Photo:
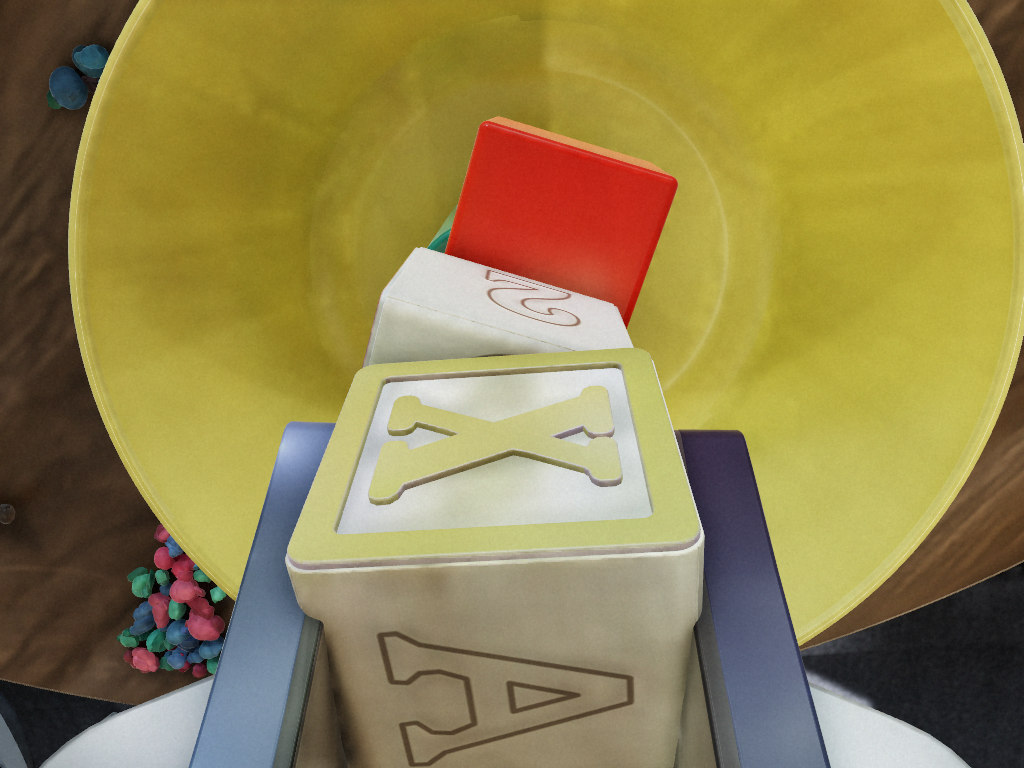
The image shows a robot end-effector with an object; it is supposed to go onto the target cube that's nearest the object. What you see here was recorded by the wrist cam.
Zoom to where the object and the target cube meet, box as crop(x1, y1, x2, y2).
crop(170, 148, 790, 768)
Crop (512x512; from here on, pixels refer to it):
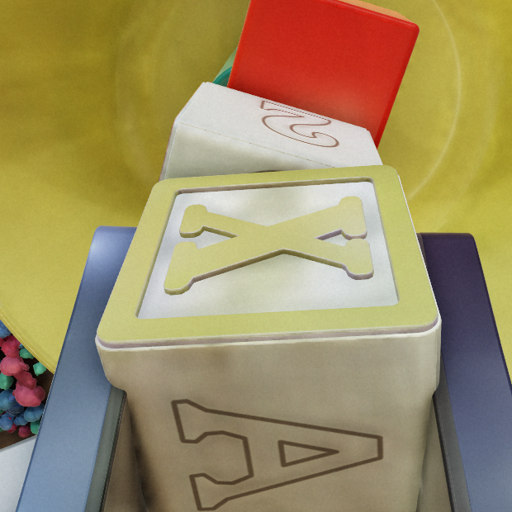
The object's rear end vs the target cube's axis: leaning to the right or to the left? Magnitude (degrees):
1° right
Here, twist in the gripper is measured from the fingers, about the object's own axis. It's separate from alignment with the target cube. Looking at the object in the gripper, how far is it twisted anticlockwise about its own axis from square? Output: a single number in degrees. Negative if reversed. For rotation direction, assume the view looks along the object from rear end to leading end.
6
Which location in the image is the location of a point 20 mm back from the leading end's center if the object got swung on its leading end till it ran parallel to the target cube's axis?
(281, 356)
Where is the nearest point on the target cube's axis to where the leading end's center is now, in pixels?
(251, 266)
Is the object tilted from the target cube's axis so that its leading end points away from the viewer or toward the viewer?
Toward
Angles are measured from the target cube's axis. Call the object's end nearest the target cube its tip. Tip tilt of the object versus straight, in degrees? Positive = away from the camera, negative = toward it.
-10°
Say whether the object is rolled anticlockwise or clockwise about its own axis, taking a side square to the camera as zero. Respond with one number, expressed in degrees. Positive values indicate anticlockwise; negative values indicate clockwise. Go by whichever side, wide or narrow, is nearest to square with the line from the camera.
6
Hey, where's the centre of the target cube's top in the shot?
(253, 247)
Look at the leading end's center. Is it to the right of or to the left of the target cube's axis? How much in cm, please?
0.45 cm right
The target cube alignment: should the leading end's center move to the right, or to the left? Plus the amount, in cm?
0.45 cm left
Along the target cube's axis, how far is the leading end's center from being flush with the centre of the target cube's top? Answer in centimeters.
0.59 cm
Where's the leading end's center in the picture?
(285, 270)
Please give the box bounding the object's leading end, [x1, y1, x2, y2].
[154, 159, 397, 361]
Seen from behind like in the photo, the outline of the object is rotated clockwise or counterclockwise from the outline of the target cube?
counterclockwise
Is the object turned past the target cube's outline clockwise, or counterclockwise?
counterclockwise
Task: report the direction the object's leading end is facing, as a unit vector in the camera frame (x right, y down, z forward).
[0.02, -0.50, 0.87]
